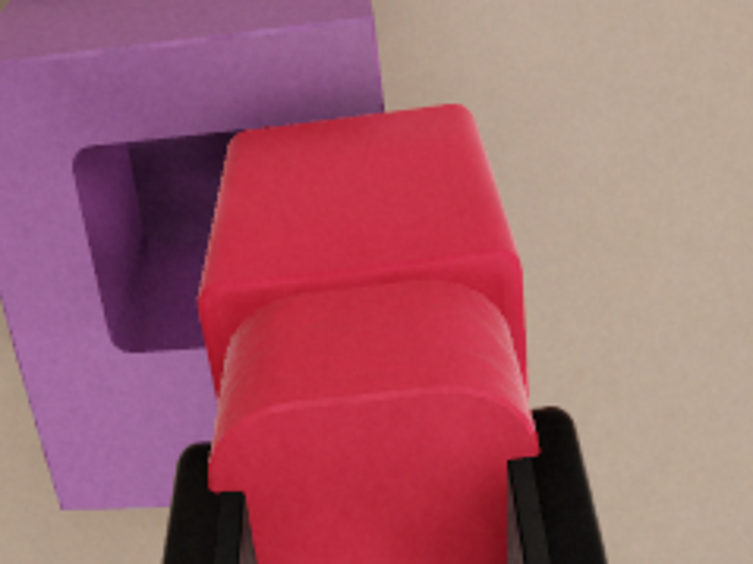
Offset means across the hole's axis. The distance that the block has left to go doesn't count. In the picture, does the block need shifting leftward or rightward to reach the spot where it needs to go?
It needs shifting leftward.
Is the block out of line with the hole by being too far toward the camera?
Yes
